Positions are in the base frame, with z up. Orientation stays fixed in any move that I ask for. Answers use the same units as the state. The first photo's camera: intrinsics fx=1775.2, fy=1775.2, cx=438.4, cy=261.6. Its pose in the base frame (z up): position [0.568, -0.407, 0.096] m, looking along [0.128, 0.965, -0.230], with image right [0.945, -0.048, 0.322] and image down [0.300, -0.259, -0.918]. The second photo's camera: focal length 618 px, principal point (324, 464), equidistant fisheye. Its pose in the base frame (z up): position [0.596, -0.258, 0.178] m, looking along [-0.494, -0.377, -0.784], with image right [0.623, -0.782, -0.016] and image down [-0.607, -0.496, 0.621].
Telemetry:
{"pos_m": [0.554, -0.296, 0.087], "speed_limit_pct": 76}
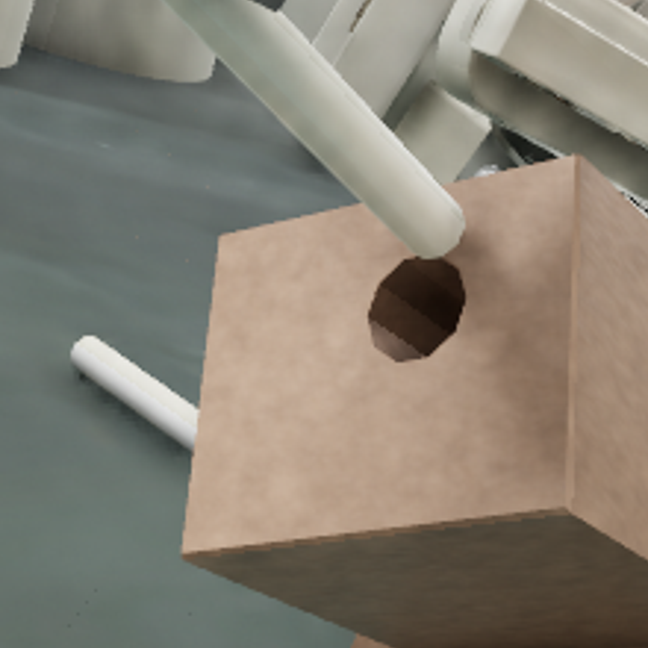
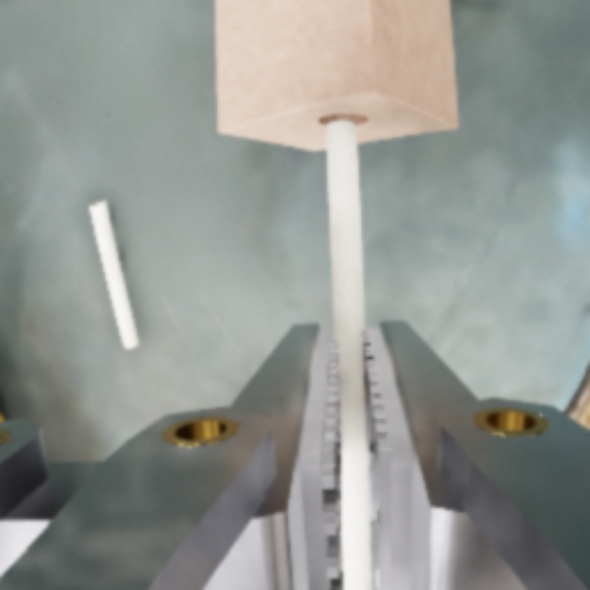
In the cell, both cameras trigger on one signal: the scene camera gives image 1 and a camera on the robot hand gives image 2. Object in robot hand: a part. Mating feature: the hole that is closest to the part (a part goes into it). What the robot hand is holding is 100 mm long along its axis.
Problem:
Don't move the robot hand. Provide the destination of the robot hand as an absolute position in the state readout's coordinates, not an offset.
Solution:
[0.554, -0.296, 0.087]
